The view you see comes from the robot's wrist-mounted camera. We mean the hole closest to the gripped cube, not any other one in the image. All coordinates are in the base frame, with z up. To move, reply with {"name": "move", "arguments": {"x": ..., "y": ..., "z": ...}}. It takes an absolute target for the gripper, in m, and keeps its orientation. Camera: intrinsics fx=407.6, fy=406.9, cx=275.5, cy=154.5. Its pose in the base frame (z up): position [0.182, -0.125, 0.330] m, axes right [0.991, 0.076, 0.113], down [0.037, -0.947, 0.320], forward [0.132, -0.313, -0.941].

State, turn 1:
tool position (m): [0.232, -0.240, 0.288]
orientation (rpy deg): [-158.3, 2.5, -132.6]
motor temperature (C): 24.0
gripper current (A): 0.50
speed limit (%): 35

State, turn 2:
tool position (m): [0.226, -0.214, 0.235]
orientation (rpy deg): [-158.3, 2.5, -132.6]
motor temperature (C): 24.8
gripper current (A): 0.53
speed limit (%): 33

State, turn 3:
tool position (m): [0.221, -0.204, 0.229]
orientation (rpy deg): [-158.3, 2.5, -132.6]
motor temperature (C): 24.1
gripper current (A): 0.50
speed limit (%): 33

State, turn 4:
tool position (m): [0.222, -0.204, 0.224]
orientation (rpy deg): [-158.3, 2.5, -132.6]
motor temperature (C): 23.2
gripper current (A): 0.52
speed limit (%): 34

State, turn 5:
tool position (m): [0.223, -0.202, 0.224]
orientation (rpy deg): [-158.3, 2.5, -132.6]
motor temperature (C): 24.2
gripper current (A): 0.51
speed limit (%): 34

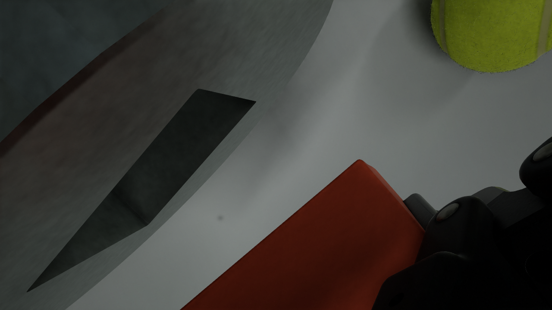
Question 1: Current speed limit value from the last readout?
34%
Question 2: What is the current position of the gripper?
[0.223, -0.202, 0.224]
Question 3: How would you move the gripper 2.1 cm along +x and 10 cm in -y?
{"name": "move", "arguments": {"x": 0.244, "y": -0.302, "z": 0.224}}
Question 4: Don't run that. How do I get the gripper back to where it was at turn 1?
{"name": "move", "arguments": {"x": 0.232, "y": -0.240, "z": 0.288}}
